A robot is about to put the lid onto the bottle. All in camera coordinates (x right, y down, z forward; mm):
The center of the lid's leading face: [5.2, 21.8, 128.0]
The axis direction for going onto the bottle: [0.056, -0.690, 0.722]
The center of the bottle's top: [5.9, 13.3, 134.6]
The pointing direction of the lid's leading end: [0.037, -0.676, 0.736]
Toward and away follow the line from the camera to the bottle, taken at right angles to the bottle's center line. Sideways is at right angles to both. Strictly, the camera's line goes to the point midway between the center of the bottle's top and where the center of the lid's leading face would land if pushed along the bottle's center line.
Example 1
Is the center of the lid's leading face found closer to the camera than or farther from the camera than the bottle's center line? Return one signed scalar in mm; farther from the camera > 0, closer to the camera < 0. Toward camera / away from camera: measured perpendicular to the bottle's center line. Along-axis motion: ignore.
2
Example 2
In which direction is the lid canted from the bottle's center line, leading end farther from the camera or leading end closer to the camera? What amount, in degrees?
farther, 1°
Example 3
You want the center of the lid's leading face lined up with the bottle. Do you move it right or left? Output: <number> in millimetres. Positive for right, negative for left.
0
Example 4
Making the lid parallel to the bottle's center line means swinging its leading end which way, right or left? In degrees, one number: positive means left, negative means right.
-1
